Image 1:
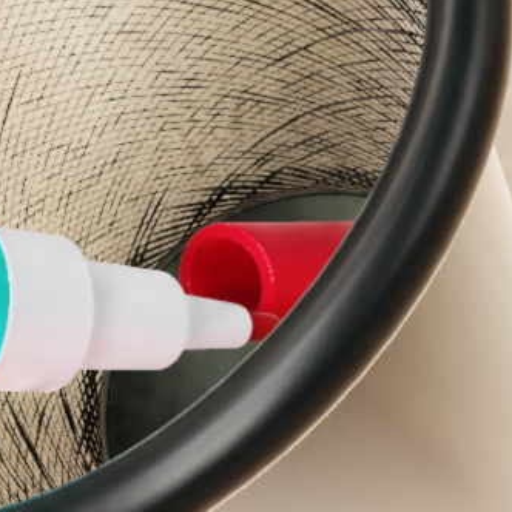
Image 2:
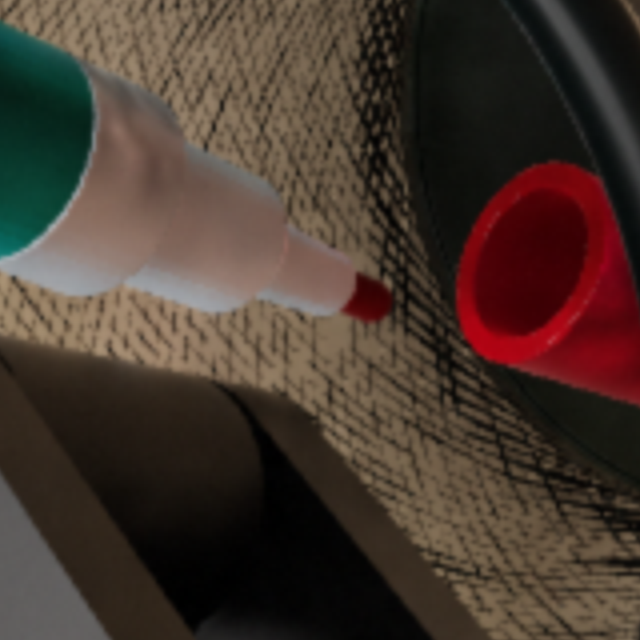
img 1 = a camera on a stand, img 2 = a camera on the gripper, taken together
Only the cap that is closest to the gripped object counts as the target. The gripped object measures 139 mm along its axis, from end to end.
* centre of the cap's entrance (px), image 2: [528, 261]
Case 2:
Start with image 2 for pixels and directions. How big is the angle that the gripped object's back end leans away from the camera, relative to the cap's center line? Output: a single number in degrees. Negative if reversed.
-11
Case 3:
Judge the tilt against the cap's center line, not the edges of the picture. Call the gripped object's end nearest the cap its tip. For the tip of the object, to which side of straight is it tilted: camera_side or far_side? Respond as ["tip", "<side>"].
["tip", "far_side"]
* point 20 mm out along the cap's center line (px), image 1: [122, 295]
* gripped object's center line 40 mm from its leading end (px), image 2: [49, 168]
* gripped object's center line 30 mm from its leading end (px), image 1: [83, 314]
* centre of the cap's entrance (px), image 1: [223, 282]
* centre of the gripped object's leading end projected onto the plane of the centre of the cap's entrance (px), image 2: [420, 319]
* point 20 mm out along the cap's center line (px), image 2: [349, 188]
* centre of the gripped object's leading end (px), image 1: [276, 328]
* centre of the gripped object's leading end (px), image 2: [382, 305]
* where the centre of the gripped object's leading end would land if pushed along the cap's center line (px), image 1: [296, 324]
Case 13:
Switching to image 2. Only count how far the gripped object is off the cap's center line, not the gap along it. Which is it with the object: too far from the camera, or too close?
Too far from the camera, 10 mm.
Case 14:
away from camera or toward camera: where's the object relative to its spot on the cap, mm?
away from camera, 10 mm
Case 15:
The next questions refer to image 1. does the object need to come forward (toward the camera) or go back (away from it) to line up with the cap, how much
back, 10 mm
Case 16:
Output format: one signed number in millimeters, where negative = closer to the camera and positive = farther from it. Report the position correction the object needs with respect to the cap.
10
